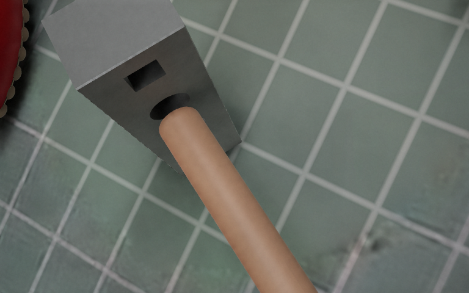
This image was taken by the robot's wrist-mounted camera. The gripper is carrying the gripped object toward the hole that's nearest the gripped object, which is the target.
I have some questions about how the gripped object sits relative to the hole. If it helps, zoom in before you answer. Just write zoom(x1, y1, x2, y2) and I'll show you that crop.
zoom(70, 70, 250, 250)
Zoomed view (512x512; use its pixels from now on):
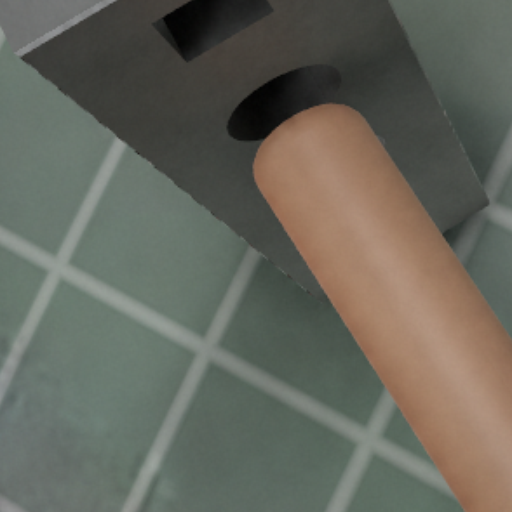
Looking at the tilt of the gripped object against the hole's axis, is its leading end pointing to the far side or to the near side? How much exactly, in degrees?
1° to the near side
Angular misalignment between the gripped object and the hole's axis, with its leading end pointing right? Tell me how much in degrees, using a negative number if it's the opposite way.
-3
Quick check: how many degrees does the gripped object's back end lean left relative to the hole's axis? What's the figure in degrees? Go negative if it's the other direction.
-3
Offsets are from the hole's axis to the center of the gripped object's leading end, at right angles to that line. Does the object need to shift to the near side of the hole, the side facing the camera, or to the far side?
far
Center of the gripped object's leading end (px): (297, 130)
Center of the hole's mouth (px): (284, 103)
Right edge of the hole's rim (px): (340, 73)
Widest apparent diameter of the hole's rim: 127 px
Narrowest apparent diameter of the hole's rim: 53 px
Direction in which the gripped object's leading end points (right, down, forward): [-0.54, -0.80, 0.27]
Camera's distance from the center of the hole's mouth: 18.9 cm
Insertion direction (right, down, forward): [-0.49, -0.82, 0.29]
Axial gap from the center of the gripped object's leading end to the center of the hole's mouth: 6 mm
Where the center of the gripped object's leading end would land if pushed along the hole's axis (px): (276, 93)
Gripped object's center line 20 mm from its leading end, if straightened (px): (372, 263)
